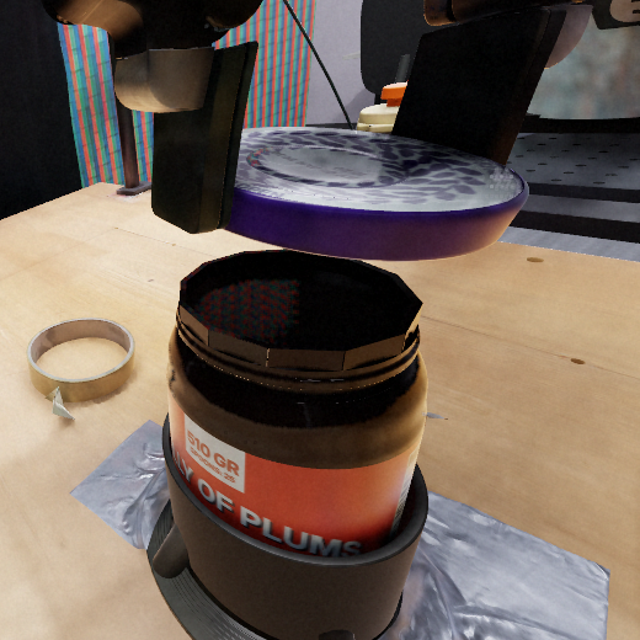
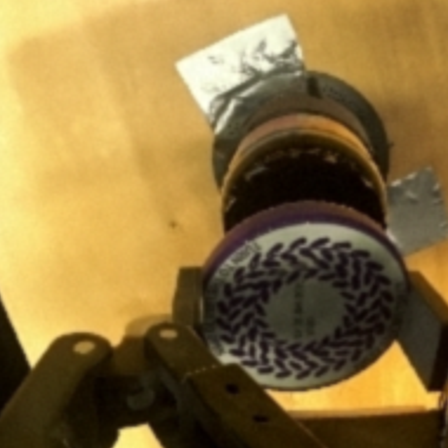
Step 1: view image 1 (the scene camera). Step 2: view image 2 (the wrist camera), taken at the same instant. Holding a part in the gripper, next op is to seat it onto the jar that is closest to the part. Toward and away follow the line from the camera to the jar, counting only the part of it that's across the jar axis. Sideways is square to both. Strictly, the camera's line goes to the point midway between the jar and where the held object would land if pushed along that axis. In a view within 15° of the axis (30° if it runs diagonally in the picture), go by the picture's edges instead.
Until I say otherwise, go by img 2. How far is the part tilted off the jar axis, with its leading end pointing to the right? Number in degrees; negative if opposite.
-8
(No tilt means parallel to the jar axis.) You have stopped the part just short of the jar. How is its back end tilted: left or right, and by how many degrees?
Right, 8°
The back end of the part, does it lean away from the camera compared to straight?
Yes
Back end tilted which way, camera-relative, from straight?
Away from the camera.
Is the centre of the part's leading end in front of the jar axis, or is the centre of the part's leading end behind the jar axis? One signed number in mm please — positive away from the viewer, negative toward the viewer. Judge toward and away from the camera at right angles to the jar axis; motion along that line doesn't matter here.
7
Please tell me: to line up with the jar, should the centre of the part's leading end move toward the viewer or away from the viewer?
Toward
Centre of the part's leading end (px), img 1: [309, 197]
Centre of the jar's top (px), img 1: [283, 290]
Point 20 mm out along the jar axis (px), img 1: [287, 229]
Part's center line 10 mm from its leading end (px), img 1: [323, 158]
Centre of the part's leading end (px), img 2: [301, 296]
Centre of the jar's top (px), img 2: [304, 238]
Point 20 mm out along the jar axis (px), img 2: [306, 260]
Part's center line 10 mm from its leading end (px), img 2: [306, 315]
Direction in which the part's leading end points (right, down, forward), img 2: [0.03, -0.49, 0.87]
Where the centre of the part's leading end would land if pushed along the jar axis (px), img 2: [300, 257]
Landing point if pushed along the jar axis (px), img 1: [300, 302]
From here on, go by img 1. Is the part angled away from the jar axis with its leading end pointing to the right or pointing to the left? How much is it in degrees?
Left, 12°
